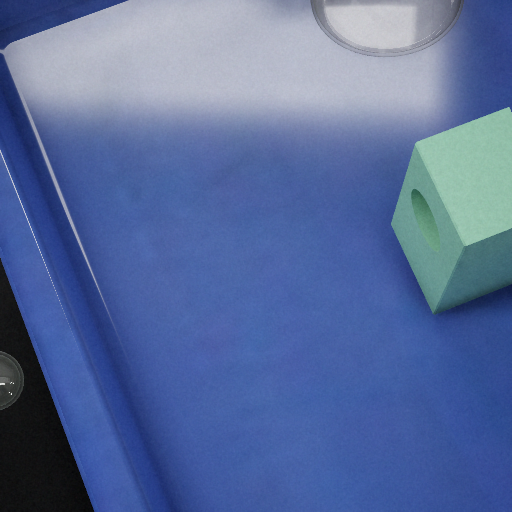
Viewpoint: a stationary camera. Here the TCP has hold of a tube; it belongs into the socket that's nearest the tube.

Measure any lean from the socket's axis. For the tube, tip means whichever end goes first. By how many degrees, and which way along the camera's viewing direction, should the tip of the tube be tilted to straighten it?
11° away from the camera
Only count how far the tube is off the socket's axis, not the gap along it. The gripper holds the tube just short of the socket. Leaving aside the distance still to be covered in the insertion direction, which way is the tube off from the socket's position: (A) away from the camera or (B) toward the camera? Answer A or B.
B
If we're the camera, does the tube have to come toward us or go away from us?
away from us
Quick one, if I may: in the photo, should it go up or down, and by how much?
Down, 1.9 mm
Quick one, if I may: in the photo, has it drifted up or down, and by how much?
Up, 1.9 mm
